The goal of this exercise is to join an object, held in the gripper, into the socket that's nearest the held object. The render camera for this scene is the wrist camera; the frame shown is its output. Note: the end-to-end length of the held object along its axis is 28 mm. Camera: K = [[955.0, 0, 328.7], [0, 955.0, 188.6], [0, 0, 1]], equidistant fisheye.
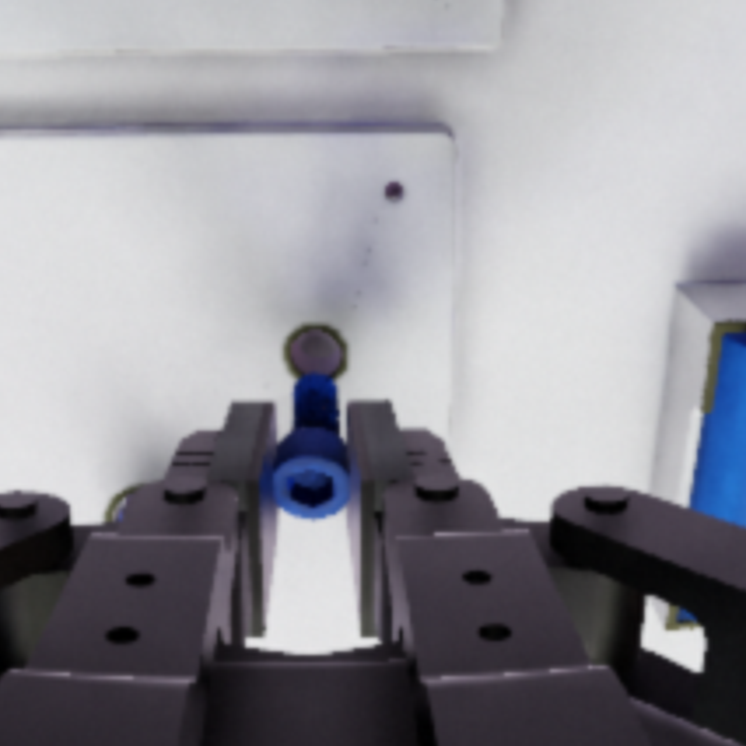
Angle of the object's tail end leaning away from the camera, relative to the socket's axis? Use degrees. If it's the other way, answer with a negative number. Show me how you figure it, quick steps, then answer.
If it were straight, the object would be seen about 24° from end-on
It's seen about 32° from end-on
Its tail end leans 32 - 24 = 8° farther from the camera, so its leading end points closer to the camera
Answer: 8
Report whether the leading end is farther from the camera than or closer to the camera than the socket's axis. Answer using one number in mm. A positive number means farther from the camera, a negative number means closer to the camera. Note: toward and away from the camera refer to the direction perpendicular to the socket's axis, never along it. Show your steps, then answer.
Leading end at (315, 390), socket at (316, 355)
Gap along the axis ≈ 3.8 mm
Pushed straight in, it lands at (316, 381)
Its miss has a component of 26.3 px farther from the camera
Scale that way ≈ 5.16 px/mm
Offset = 26.3 / 5.16 = 5.1 mm
Answer: 5.1
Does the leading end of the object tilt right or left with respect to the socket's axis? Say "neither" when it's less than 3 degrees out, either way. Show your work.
Leading end at (315, 390)
20 mm back along its center line: (313, 457)
If it were straight, that would be at (310, 442)
The difference has a component of 4.6 px right
At about 6.42 px/mm, that's 4.6 / 6.42 = 0.7 mm
Its tail end leans asin(0.7 / 20) = 2° that way, so its leading end points left
Answer: neither
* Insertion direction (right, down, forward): [0.03, -0.21, 0.98]
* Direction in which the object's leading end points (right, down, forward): [0.01, -0.34, 0.94]
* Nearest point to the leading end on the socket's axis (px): (315, 363)
